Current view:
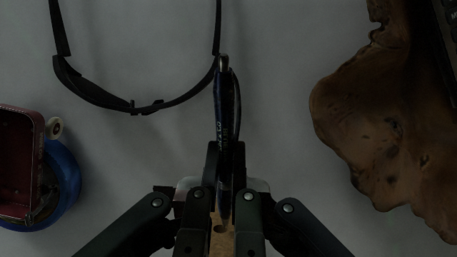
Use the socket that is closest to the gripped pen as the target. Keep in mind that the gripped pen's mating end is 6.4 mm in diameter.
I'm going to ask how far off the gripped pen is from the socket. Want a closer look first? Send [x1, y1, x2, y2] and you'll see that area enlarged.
[180, 157, 280, 257]
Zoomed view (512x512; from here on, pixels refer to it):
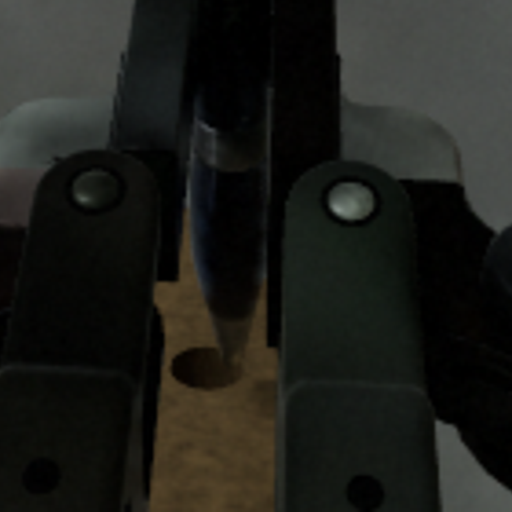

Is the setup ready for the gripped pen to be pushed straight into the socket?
Not yet. Swing the gripped pen's back end 2 degrees right and 25 degrees away from the camera, pivoting on its leading end. Shift the gripped pen 3.9 mm left and 7.3 mm away from the camera. Then guide it straight in.

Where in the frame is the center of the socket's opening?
(206, 367)

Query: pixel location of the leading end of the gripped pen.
(232, 361)

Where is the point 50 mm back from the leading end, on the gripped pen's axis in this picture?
(230, 147)

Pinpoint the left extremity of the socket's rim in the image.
(169, 365)

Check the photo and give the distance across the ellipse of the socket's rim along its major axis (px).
74 px

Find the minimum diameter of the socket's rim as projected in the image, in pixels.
43 px

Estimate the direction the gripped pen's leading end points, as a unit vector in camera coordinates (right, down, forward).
[0.00, 0.78, 0.62]

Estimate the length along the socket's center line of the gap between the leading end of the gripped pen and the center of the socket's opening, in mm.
6.1 mm

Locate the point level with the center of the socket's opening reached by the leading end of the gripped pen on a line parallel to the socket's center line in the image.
(230, 396)
